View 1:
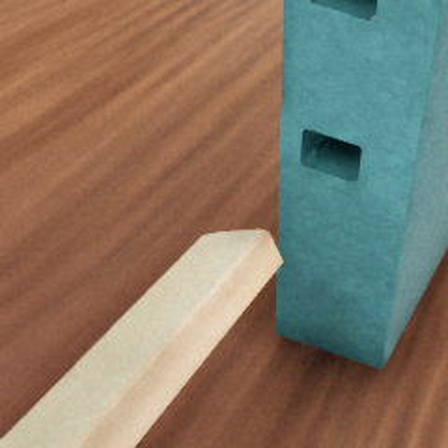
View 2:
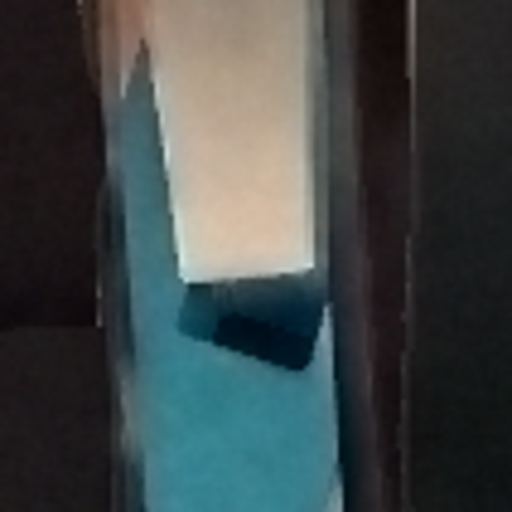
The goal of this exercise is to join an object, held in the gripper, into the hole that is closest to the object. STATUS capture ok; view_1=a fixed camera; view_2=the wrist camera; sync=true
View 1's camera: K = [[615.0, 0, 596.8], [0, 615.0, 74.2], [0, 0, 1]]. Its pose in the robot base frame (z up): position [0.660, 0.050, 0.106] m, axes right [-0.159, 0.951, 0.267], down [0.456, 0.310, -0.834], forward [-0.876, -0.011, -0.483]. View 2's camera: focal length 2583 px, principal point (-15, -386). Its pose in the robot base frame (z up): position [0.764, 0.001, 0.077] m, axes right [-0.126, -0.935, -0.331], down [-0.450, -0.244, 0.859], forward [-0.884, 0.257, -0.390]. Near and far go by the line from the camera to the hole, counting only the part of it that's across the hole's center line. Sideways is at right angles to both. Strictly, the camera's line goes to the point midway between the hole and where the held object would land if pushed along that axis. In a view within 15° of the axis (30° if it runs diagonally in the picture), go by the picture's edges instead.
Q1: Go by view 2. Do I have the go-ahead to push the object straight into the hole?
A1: No. Tilt the object's rear end 2 degrees down in the image, pivoting on its leading end. Roll it 21 degrees clockwise, as seen from its rear end. Then slide it straight in.
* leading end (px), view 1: (249, 244)
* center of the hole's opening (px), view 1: (330, 156)
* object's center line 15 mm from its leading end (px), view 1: (147, 357)
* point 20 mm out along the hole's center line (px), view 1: (235, 257)
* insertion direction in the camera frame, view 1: [0.16, -0.46, 0.88]
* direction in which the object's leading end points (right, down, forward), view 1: [0.16, -0.49, 0.86]
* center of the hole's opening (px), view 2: (255, 301)
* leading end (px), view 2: (243, 233)
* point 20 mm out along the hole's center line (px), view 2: (243, 224)
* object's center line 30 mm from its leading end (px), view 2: (223, 56)
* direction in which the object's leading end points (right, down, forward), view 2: [0.12, 0.49, 0.87]
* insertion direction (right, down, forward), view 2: [0.13, 0.45, 0.88]
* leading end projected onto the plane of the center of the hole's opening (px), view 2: (253, 300)
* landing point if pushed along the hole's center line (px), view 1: (331, 156)
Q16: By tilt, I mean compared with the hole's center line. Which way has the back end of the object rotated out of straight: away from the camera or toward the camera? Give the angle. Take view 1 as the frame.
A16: Away from the camera, 2°
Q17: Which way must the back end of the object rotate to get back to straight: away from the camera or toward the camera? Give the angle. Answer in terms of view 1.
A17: Toward the camera, 2°
